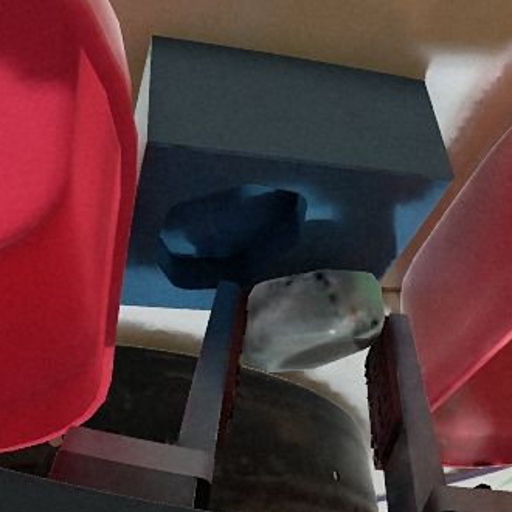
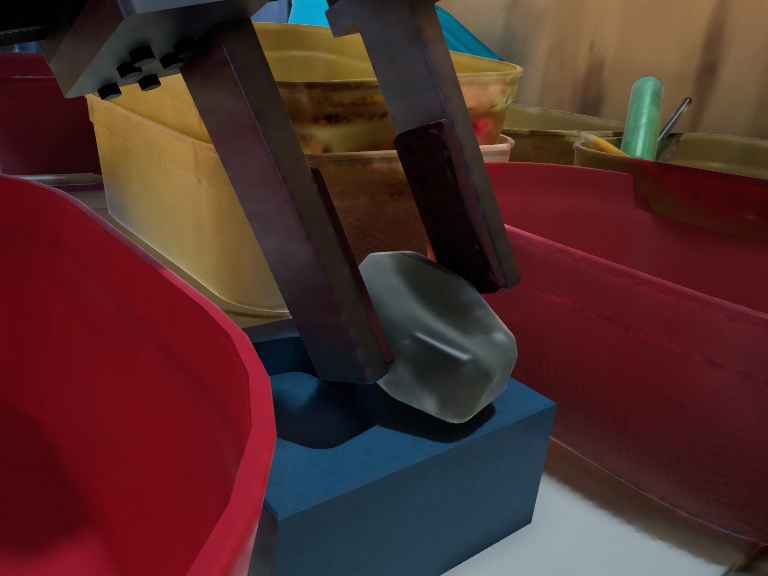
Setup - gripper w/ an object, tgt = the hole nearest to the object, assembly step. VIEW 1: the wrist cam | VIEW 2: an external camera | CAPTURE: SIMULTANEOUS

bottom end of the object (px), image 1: (304, 293)
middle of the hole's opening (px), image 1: (229, 243)
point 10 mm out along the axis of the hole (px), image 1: (232, 277)
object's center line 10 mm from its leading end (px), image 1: (308, 329)
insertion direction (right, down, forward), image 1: [-0.19, -0.81, 0.56]
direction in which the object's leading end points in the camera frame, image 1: [-0.13, -0.91, 0.39]
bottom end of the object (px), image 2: (414, 359)
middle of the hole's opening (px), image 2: (301, 384)
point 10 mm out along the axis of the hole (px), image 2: (303, 343)
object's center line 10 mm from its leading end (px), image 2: (427, 322)
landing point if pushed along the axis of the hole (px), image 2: (411, 382)
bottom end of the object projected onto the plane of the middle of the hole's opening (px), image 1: (302, 273)

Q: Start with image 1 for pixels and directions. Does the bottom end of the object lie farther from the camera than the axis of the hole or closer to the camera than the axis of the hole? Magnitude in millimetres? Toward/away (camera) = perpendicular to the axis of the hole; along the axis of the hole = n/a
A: 18.1 mm farther

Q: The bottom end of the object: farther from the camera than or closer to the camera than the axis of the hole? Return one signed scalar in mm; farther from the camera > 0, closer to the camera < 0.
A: 18.1

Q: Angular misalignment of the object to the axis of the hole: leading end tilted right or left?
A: right

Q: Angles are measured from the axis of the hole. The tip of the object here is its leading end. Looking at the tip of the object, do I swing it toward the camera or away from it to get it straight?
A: Away

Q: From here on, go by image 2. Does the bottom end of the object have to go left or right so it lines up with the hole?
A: left
